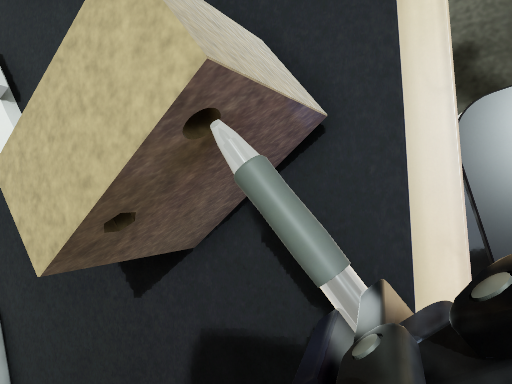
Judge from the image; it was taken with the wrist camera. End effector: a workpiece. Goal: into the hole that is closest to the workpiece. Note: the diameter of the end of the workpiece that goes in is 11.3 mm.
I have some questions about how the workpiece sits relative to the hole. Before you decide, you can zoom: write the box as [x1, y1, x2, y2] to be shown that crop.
[160, 60, 320, 220]
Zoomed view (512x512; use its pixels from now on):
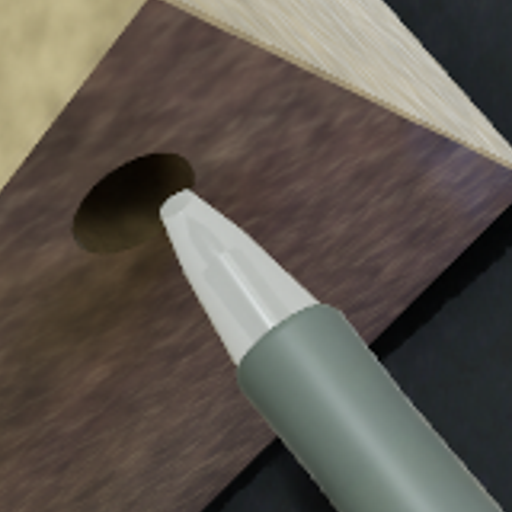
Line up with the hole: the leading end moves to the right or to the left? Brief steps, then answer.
Leading end at (176,204), hole at (134,205)
Gap along the axis ≈ 0.5 mm
Pushed straight in, it lands at (173,200)
Its miss has a component of 34.6 px to the right
Scale that way ≈ 10.86 px/mm
Offset = 34.6 / 10.86 = 3.2 mm
Final answer: left
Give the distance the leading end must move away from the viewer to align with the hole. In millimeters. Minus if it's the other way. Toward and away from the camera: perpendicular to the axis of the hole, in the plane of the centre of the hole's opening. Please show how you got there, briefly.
Leading end at (176,204), hole at (134,205)
Gap along the axis ≈ 0.5 mm
Pushed straight in, it lands at (173,200)
Its miss has a component of 19.1 px away from the viewer
Scale that way ≈ 5.95 px/mm
Offset = 19.1 / 5.95 = 3.2 mm
Final answer: -3.2
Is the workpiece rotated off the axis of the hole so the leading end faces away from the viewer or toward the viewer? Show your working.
Leading end at (176,204)
30 mm back along its center line: (369,454)
If it were straight, that would be at (356,453)
The difference has a component of 10.0 px away from the viewer
At about 3.39 px/mm, that's 10.0 / 3.39 = 2.9 mm
Its tail end leans asin(2.9 / 30) = 6° that way, so its leading end points toward the viewer
Final answer: toward
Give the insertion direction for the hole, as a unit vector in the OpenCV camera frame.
[-0.55, -0.77, 0.34]
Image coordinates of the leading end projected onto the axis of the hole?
(137,208)
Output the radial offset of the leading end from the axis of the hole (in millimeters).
4.5 mm
